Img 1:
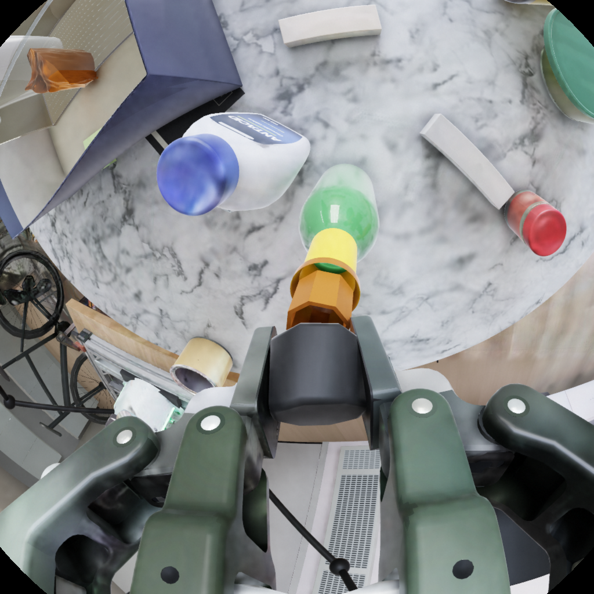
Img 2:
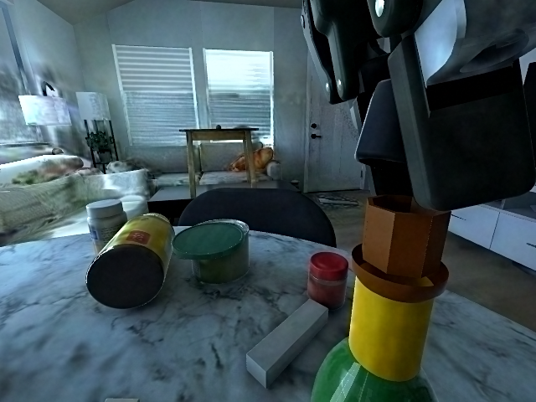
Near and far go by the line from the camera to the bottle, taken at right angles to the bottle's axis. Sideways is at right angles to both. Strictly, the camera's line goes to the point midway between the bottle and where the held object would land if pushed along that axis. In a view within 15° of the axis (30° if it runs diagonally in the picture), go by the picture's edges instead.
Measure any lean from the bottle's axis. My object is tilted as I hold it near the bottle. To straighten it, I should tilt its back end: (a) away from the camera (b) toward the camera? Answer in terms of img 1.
b

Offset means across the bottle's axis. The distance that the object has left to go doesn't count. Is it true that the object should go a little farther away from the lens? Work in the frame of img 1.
Yes

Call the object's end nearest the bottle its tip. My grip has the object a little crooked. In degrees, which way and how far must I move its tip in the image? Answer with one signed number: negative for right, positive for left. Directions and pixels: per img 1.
-14°

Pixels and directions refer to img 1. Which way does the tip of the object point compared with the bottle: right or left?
Left
